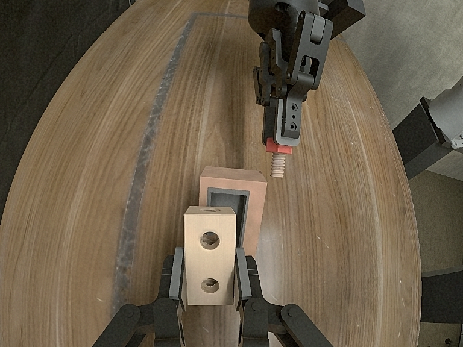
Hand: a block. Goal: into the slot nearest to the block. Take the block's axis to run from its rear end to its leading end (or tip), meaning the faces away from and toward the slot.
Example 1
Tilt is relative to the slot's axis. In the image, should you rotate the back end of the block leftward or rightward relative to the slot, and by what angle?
Leftward, 4°

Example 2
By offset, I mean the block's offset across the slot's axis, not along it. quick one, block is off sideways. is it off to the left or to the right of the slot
to the left

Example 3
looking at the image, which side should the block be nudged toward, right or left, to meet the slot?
right

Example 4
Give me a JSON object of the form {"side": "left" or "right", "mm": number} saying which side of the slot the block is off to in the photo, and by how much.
{"side": "left", "mm": 10.2}

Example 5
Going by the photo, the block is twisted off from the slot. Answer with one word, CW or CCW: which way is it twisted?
CCW

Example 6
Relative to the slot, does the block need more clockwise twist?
Yes.

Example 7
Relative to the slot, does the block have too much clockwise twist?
No.

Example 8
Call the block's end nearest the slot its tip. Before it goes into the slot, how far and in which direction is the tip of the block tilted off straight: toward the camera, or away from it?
14° away from the camera

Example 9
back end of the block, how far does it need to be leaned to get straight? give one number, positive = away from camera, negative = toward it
+14°

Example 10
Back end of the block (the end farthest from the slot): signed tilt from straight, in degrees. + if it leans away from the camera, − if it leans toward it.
-14°
